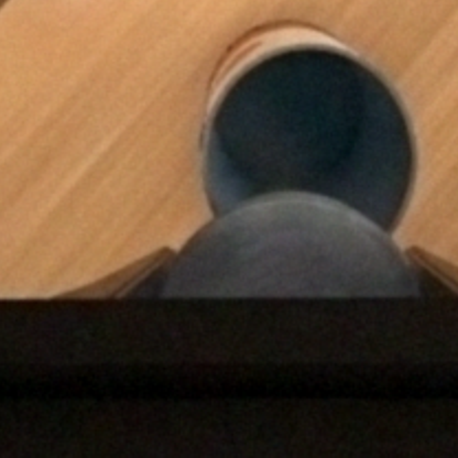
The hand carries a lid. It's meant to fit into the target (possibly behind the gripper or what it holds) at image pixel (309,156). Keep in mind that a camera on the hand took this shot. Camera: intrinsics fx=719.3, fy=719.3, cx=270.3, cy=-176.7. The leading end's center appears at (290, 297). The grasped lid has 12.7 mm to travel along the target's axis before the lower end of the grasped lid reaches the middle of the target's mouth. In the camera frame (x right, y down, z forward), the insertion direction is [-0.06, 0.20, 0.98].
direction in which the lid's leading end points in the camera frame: [0.01, -0.11, 0.99]
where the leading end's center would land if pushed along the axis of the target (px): (284, 268)

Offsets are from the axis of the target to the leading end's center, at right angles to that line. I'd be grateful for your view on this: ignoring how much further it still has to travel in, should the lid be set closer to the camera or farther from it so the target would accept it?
closer

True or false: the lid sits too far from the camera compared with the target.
True

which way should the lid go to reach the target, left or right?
right

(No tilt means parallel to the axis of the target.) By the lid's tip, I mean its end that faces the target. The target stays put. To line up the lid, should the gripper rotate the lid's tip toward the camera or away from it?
Rotate the tip 16° away from the camera.

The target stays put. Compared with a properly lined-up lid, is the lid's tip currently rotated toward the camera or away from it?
The tip is rotated 16° toward the camera.

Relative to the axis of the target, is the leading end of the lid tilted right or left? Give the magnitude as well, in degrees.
right, 8°

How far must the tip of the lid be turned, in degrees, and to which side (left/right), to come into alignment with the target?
8 degrees, left
